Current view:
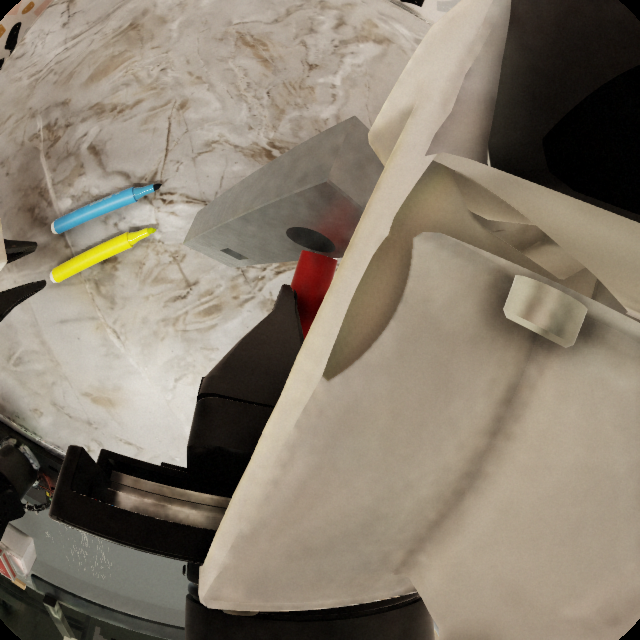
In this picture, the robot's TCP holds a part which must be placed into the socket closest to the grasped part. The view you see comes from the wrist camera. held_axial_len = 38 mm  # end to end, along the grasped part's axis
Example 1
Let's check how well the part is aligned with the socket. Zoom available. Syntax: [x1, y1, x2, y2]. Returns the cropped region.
[260, 230, 410, 380]
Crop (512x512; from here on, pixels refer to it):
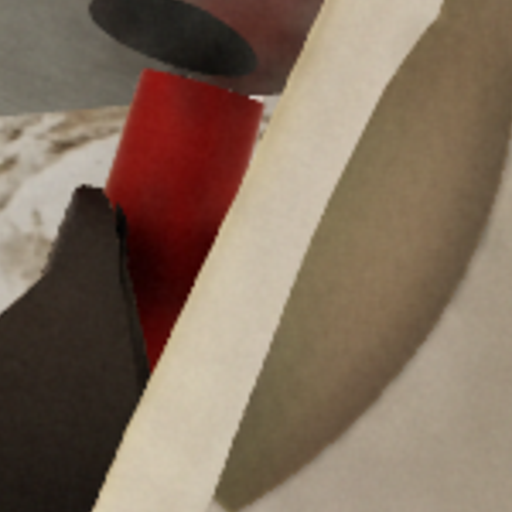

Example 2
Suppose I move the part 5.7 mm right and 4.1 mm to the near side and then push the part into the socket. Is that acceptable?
Not yet. That move goes the wrong way. Swing the part's back end 4 degrees left and 15 degrees to the near side, pivoting on its leading end. Shift the part 5.7 mm left and 4.1 mm to the near side. Then guide it straight in.
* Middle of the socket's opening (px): (172, 35)
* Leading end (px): (204, 86)
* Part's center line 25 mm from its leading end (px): (146, 284)
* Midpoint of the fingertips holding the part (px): (153, 240)
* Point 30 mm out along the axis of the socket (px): (82, 273)
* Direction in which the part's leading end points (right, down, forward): [0.28, -0.95, -0.14]
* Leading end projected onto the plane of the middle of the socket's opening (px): (212, 62)
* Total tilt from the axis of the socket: 16 degrees
